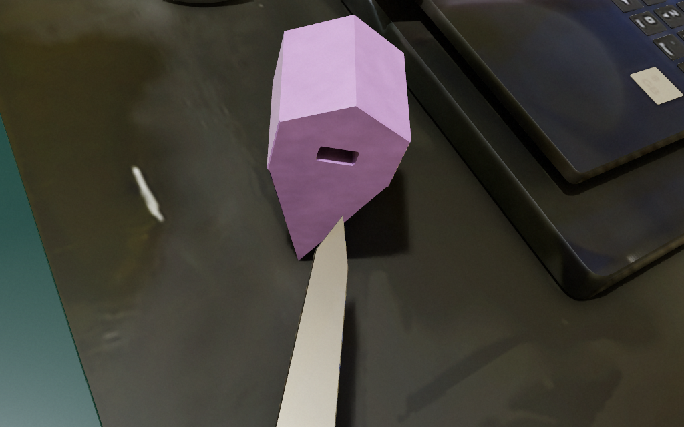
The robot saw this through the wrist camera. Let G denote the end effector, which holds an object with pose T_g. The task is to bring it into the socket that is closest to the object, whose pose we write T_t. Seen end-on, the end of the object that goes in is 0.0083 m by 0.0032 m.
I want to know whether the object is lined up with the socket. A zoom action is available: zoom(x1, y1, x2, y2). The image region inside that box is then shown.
zoom(190, 90, 400, 300)
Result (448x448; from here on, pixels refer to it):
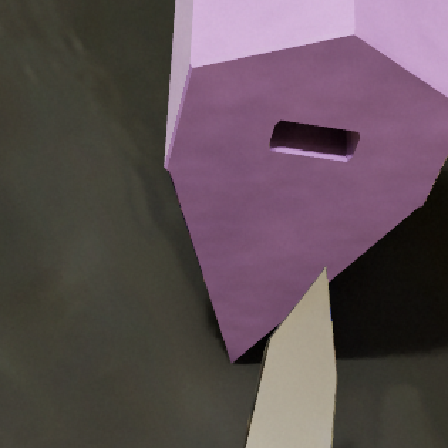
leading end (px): [323, 270]
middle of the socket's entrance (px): [314, 141]
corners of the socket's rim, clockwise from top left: [277, 119], [362, 132], [350, 162], [266, 150]
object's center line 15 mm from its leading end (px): [299, 367]
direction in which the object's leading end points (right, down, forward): [0.20, -0.80, 0.57]
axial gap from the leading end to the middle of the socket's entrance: 18.5 mm
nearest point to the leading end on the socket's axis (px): [314, 254]
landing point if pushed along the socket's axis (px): [322, 158]
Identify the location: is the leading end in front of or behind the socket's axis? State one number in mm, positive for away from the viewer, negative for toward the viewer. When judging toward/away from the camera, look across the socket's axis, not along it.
+3.7
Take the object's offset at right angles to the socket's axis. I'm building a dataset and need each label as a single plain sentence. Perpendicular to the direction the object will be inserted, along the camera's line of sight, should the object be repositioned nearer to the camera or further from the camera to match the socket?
It should be repositioned nearer to the camera.
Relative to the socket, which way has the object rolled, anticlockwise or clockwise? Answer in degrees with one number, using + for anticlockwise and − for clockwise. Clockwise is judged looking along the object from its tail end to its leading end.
+2
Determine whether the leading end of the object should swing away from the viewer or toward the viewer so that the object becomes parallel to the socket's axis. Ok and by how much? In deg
toward, 1°
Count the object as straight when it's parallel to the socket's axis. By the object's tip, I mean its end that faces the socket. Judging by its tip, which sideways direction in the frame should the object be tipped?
Left
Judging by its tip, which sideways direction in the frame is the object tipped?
Right
